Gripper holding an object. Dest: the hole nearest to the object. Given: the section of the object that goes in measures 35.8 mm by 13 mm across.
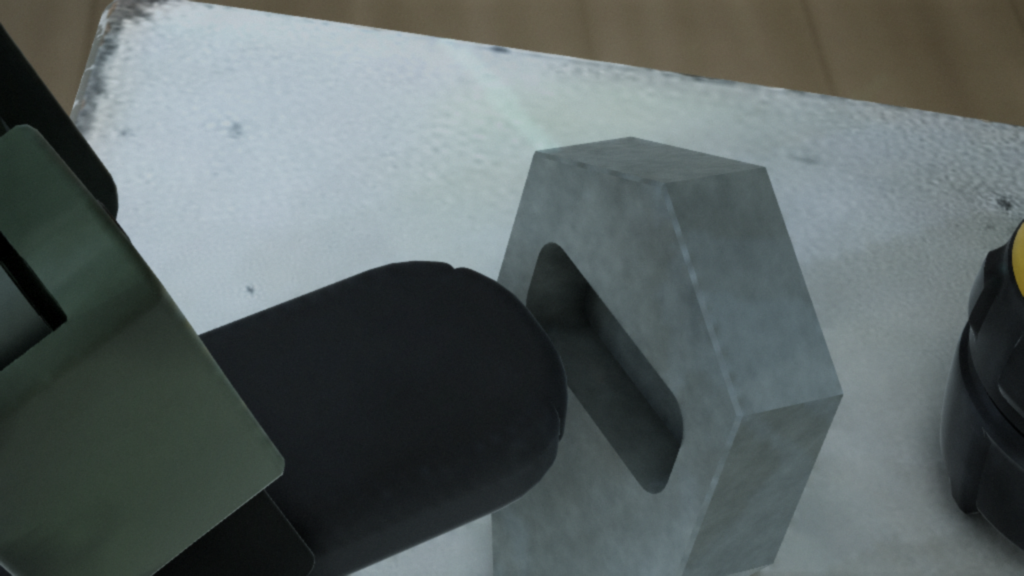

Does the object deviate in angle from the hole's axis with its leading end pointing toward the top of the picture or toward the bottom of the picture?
up
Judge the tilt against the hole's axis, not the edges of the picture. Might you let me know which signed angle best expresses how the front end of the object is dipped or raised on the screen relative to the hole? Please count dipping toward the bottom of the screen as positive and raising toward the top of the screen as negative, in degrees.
-10°
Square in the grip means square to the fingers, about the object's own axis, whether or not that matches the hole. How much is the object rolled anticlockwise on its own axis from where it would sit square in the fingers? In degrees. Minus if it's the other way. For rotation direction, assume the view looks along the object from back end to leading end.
-10
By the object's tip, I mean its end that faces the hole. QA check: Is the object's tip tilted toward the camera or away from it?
The tip is tilted 8° toward the camera.
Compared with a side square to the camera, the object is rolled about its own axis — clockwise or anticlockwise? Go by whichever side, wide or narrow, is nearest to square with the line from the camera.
anticlockwise
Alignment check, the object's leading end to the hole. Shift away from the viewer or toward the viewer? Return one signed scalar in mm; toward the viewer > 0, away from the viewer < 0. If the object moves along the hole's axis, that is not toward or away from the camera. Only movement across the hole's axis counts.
-4.4
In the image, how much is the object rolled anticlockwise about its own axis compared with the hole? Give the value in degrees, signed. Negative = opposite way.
-3
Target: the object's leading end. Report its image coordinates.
(539, 343)
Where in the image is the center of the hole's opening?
(601, 365)
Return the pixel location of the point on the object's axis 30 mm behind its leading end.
(342, 423)
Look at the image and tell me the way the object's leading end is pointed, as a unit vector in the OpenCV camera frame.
[0.86, -0.34, 0.37]
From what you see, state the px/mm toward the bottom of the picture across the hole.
7.2
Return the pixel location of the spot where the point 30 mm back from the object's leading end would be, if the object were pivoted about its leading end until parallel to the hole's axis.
(342, 381)
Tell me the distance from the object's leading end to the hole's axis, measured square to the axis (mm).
6.4 mm
